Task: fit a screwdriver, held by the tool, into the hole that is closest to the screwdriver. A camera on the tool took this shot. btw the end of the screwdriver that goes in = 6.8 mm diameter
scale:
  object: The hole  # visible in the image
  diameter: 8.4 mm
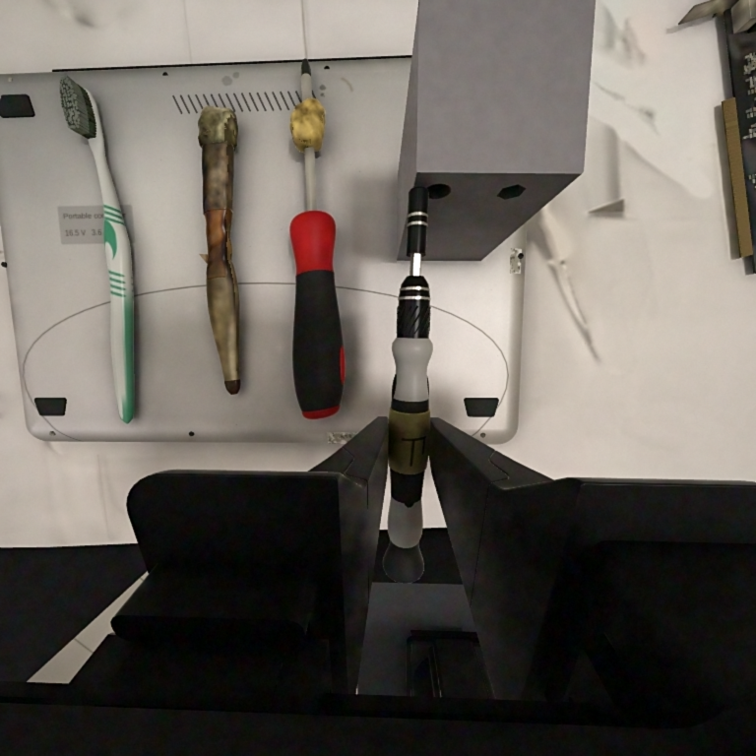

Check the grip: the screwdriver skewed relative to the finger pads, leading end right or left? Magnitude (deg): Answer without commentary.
1° right
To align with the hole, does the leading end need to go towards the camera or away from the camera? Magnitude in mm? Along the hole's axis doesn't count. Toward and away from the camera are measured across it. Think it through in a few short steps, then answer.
Leading end at [418, 191], hole at [437, 191]
Gap along the axis ≈ 1.6 mm
Pushed straight in, it lands at [418, 185]
Its miss has a component of 7.5 px towards the camera
Scale that way ≈ 1.74 px/mm
Offset = 7.5 / 1.74 = 4.3 mm
Final answer: 4.3 mm away
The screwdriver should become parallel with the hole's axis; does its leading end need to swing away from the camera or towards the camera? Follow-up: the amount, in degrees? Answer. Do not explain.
4° away
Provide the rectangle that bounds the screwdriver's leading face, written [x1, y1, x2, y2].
[408, 185, 429, 195]
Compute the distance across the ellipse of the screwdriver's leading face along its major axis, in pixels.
21
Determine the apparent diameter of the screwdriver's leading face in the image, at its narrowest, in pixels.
10
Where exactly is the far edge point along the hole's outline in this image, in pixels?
[436, 198]
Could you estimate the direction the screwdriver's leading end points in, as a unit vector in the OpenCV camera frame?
[0.02, -0.98, -0.17]
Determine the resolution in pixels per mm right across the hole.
3.1
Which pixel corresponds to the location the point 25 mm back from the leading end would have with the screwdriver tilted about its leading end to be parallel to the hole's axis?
[417, 270]
